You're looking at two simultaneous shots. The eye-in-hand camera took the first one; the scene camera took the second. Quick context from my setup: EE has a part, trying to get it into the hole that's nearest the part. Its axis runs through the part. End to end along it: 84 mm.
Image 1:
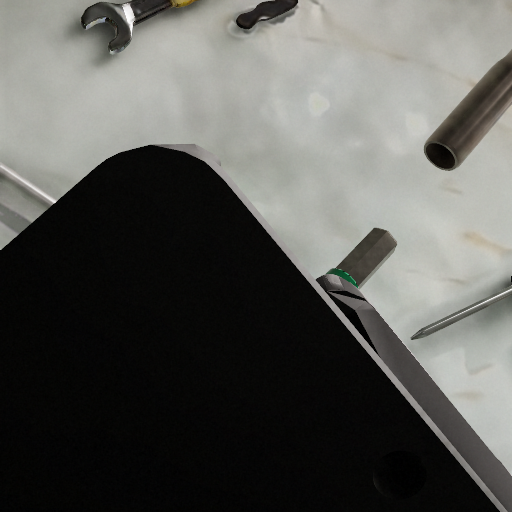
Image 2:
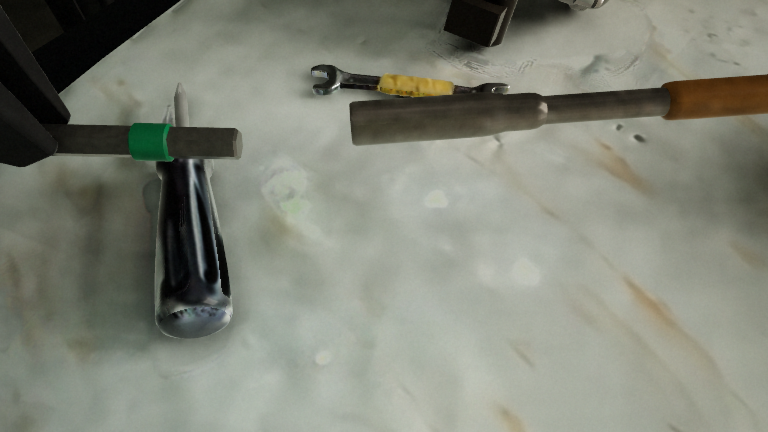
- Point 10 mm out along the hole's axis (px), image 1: [420, 178]
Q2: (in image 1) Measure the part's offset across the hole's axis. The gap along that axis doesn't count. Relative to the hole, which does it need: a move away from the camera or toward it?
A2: toward
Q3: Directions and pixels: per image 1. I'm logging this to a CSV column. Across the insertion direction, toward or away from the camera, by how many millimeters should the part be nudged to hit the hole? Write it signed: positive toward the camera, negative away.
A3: 2
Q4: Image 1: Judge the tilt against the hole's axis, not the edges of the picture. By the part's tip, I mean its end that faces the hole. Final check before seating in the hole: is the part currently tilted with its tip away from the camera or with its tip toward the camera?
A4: It is tilted with its tip 5.0° away from the camera.
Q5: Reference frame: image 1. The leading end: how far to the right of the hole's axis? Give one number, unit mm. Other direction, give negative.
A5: 4
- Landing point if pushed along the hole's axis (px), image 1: [447, 166]
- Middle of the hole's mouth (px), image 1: [440, 156]
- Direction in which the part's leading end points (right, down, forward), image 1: [0.67, -0.64, 0.36]
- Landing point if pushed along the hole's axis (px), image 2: [351, 135]
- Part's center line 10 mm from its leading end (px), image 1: [364, 261]
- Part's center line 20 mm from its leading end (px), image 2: [166, 142]
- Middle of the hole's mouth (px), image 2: [351, 124]
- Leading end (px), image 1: [385, 238]
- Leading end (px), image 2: [239, 144]
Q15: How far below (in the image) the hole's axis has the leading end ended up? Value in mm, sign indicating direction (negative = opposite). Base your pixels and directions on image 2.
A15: 3
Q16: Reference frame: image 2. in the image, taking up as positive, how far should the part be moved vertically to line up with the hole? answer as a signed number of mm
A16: +3 mm
